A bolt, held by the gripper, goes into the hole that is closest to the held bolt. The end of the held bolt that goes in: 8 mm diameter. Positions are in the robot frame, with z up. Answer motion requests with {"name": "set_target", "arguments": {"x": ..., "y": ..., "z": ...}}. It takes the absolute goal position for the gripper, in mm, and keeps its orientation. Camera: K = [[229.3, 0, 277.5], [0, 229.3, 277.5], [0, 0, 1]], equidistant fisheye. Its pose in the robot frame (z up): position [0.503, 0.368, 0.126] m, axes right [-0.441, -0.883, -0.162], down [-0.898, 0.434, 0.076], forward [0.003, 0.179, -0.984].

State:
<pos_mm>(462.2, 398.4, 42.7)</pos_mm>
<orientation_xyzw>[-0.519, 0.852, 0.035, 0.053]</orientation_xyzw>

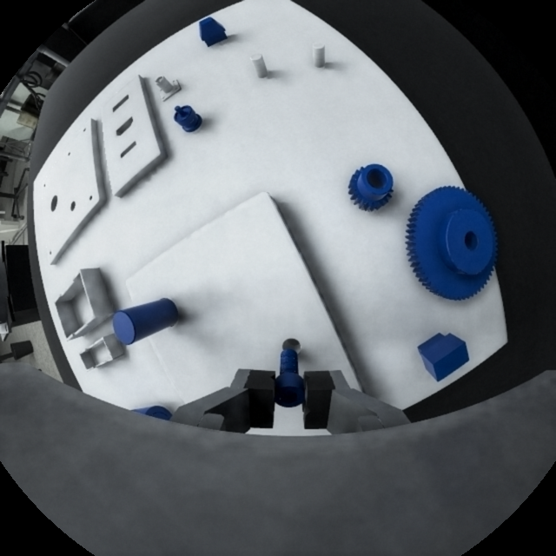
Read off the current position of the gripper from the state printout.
(462.2, 398.4, 42.7)
